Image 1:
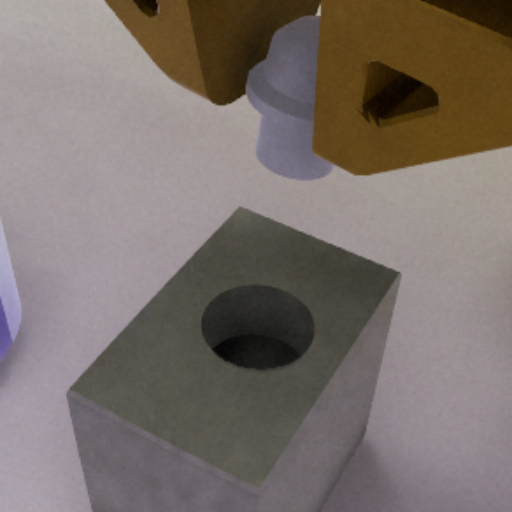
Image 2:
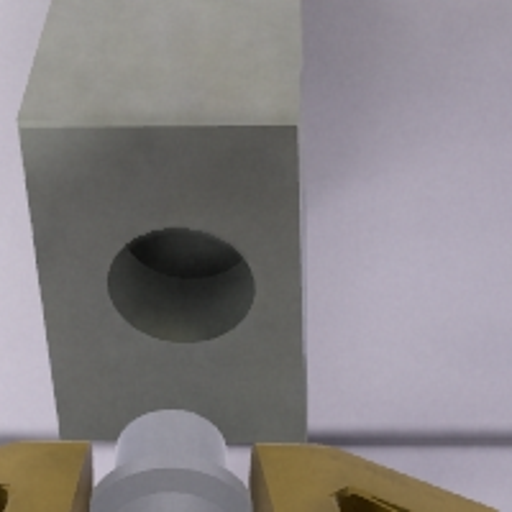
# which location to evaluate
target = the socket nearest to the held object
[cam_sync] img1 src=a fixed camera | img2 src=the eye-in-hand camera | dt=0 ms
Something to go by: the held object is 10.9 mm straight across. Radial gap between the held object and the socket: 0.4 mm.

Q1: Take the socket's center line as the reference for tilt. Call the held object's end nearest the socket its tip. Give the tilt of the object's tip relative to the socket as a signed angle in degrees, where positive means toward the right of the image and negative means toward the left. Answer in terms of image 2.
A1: -4°
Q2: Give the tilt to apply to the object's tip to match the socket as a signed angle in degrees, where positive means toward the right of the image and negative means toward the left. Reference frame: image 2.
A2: +4°
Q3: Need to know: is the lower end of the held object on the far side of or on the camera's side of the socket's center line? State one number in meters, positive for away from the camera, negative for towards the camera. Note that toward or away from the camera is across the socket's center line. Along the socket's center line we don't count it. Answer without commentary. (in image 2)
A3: -0.0030
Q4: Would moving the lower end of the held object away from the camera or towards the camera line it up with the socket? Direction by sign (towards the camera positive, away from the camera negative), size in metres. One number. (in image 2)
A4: -0.0030
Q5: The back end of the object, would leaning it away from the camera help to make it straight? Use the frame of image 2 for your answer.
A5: Yes
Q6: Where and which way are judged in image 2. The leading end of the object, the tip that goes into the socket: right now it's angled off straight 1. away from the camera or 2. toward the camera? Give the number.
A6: 1
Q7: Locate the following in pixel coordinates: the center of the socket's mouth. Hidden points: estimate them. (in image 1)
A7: [258, 325]
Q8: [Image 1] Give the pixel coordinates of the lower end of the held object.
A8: [295, 154]
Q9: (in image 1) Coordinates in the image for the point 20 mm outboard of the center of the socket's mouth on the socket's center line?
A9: [270, 168]
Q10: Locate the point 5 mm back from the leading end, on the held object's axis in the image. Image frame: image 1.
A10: [306, 107]
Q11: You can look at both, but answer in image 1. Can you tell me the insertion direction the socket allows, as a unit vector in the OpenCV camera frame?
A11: [-0.17, 0.76, 0.63]
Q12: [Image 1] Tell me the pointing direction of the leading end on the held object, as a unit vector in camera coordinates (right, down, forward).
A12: [-0.26, 0.76, 0.59]
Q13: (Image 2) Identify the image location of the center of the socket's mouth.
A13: [181, 287]
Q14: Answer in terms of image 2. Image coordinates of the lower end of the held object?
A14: [171, 452]
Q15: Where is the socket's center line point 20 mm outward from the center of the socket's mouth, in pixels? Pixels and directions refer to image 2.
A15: [160, 483]
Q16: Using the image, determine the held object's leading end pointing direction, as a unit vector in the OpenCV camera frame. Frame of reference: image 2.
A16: [0.01, -0.44, 0.90]
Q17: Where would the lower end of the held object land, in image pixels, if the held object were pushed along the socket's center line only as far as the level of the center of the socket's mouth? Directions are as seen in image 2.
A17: [190, 257]
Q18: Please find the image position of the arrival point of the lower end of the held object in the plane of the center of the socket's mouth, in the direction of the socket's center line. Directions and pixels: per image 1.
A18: [279, 310]
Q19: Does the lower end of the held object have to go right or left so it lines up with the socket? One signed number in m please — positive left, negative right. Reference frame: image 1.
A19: +0.0021
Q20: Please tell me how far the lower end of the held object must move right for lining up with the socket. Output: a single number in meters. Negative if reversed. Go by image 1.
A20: -0.0021
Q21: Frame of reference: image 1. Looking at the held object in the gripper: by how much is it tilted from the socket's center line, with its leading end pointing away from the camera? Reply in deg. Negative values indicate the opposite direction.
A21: -1
